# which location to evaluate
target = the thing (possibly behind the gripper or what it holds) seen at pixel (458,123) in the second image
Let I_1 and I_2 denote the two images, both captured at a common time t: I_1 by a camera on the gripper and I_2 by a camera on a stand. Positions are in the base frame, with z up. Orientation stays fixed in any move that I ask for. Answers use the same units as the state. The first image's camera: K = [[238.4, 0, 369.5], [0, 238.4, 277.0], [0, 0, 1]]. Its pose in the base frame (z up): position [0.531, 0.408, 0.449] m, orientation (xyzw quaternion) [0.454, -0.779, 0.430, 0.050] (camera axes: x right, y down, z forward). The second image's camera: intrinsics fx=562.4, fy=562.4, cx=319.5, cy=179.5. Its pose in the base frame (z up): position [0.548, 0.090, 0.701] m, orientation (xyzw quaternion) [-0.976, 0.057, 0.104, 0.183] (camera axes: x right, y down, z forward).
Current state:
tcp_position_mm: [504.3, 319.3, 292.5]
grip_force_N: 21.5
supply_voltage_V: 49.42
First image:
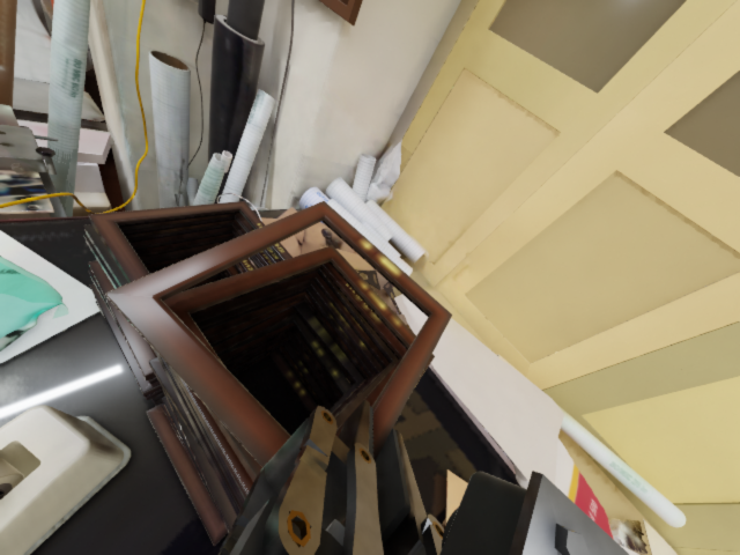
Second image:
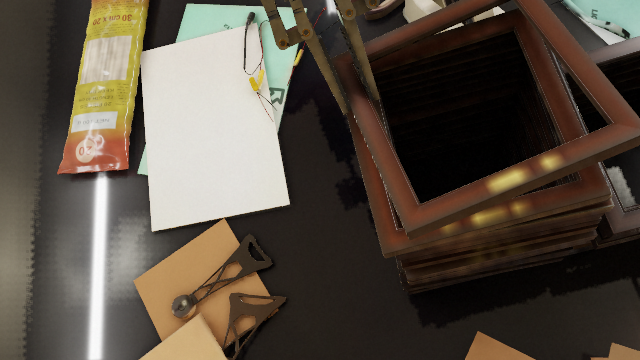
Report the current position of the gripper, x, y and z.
[504.3, 319.3, 292.5]
